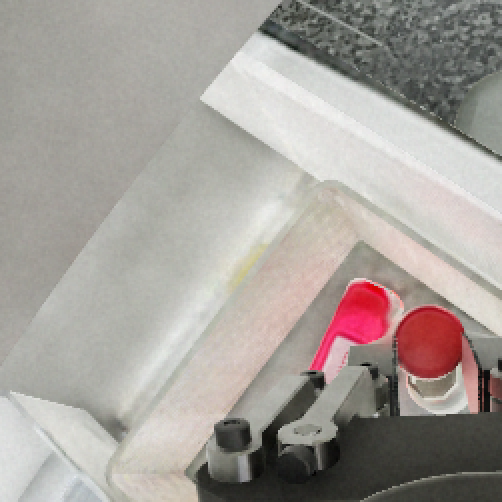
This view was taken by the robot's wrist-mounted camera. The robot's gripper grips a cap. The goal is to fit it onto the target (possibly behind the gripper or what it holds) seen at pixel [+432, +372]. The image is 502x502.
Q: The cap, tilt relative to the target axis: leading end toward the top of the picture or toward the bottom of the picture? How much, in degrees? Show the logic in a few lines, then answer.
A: Leading end at [427, 345]
10 mm back along its center line: [428, 342]
If it were straight, that would be at [424, 340]
The difference has a component of 1.8 px toward the bottom of the picture
At about 3.21 px/mm, that's 1.8 / 3.21 = 0.6 mm
Its top leans asin(0.6 / 10) = 3° that way, so its leading end points toward the top of the picture
So: up, 3°

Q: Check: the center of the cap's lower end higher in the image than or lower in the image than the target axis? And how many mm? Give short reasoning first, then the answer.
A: Leading end at [427, 345], target at [432, 372]
Gap along the axis ≈ 14.1 mm
Pushed straight on, it lands at [432, 351]
Its miss has a component of 21.7 px toward the top of the picture
Scale that way ≈ 2.92 px/mm
Offset = 21.7 / 2.92 = 7.4 mm
So: higher, 7.4 mm

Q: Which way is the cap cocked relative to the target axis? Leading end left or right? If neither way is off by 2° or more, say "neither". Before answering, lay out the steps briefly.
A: Leading end at [427, 345]
10 mm back along its center line: [428, 342]
If it were straight, that would be at [424, 340]
The difference has a component of 4.3 px right
At about 3.24 px/mm, that's 4.3 / 3.24 = 1.3 mm
Its top leans asin(1.3 / 10) = 7° that way, so its leading end points left
So: left

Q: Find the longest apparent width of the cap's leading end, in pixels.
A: 71 px

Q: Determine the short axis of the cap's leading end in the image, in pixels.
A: 70 px

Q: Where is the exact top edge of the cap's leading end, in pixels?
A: [427, 310]

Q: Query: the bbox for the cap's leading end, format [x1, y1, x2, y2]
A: [392, 310, 463, 380]

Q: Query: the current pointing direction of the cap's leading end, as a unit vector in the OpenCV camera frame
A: [0.04, 0.22, 0.97]

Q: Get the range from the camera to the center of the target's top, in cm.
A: 24.8 cm
